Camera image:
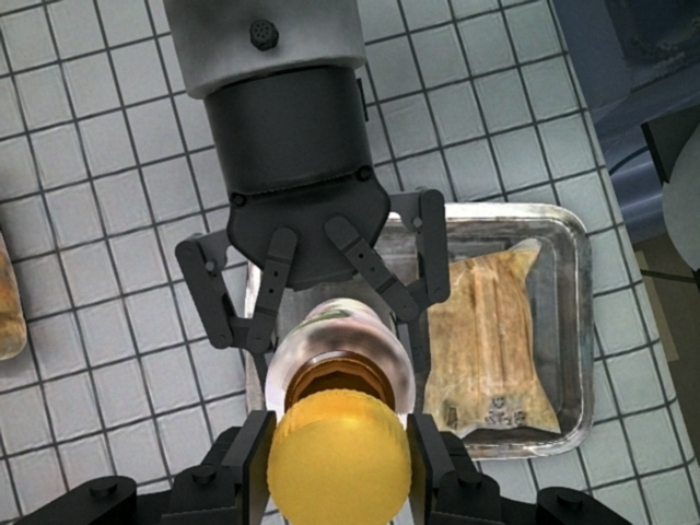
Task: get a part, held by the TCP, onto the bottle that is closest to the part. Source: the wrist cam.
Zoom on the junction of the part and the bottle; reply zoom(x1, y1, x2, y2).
zoom(210, 285, 450, 525)
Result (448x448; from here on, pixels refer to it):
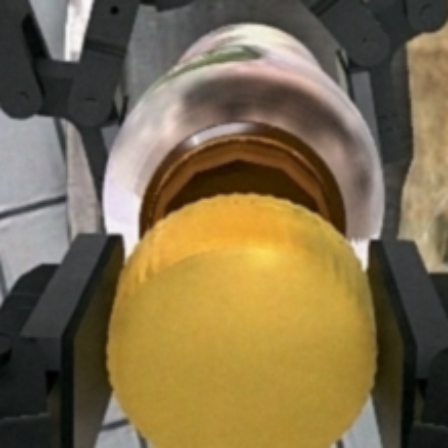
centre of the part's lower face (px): [243, 309]
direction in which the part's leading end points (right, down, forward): [0.00, -0.24, 0.97]
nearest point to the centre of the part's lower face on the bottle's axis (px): [240, 288]
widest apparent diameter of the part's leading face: 257 px
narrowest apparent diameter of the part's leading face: 226 px
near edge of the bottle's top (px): [244, 151]
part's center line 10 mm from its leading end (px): [242, 350]
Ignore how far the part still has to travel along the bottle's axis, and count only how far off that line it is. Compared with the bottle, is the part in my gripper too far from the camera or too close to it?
It's too far from the camera.
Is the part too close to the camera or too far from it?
Too far
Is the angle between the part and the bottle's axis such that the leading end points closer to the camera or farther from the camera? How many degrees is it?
16° closer
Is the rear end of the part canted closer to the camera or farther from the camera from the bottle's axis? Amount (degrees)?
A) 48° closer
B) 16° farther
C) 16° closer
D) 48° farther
B
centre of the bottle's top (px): [241, 247]
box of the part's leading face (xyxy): [115, 192, 371, 419]
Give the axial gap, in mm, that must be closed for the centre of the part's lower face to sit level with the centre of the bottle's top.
Hard to tell when looking along the axis: probably 9 to 28 mm. A look from the side would help.
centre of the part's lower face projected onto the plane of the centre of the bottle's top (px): [244, 265]
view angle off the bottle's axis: 15°
